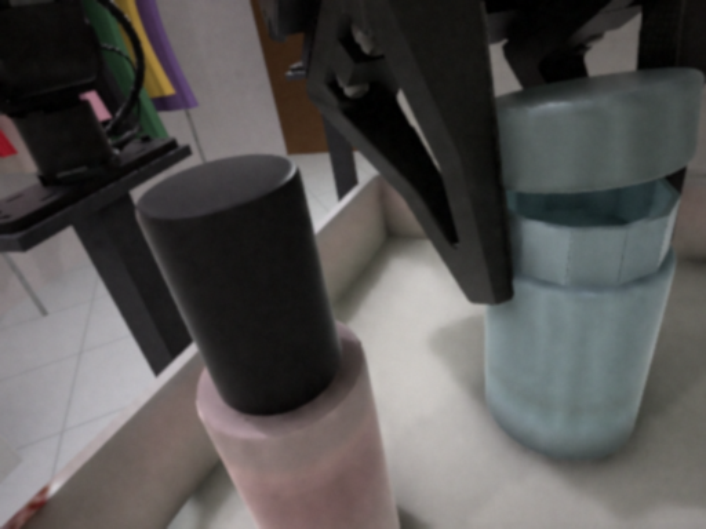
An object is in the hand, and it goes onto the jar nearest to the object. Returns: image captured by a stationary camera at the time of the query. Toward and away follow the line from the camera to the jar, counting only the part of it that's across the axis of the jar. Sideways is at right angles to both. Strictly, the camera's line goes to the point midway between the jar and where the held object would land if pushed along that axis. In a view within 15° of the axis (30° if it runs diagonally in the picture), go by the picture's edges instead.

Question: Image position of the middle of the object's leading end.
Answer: (575, 164)
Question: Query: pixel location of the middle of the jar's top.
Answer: (579, 191)
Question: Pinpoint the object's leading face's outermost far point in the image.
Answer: (579, 143)
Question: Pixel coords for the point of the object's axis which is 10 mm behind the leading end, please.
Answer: (575, 118)
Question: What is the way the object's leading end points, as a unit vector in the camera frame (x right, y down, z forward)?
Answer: [0.20, 0.90, 0.39]
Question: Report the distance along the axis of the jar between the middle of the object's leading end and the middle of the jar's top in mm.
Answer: 4.8 mm
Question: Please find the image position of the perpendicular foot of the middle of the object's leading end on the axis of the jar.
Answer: (581, 170)
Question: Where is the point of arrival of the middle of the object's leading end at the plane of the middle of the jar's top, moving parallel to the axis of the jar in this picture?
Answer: (573, 185)
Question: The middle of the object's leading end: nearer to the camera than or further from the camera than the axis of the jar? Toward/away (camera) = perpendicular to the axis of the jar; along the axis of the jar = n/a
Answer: Further
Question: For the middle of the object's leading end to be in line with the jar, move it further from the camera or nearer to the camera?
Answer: Nearer
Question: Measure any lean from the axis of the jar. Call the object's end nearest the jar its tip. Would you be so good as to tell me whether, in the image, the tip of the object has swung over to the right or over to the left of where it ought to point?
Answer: It has swung 6° over to the right.
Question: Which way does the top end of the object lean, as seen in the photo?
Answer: Left
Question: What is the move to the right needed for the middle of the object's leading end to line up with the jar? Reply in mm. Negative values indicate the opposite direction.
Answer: 1.3
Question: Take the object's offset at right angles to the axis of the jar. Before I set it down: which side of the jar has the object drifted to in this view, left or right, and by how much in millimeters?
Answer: Left, 1.3 millimeters
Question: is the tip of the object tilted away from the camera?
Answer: no
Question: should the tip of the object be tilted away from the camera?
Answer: yes
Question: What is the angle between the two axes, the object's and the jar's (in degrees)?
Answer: 8
